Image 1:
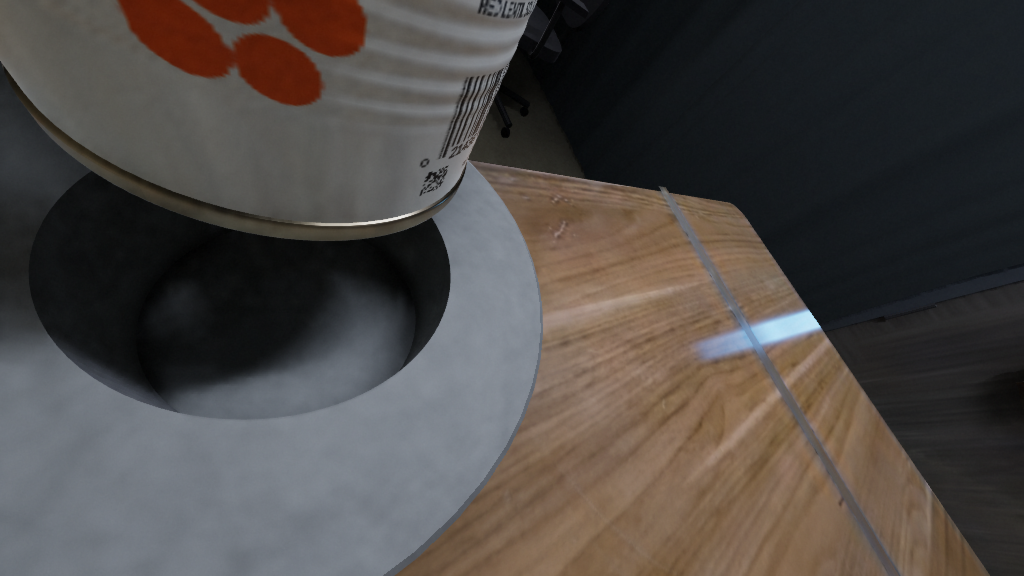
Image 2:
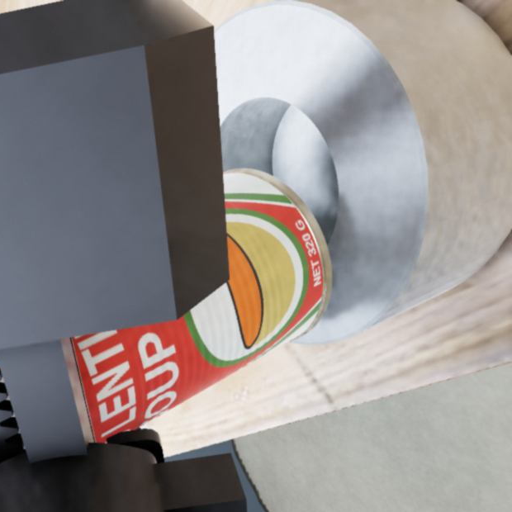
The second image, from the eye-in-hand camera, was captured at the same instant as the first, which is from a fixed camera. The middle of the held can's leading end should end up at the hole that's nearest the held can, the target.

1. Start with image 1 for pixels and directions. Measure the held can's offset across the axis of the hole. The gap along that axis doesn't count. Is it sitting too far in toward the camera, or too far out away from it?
Too far out away from it
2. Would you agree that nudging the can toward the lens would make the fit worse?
No
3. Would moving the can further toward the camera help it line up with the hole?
Yes
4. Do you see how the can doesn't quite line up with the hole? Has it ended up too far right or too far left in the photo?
It's ended up too far right.
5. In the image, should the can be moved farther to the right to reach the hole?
No
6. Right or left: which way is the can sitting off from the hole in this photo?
right
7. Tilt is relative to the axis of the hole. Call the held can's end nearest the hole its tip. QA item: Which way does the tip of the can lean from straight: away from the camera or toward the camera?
The tip leans 4° toward the camera.
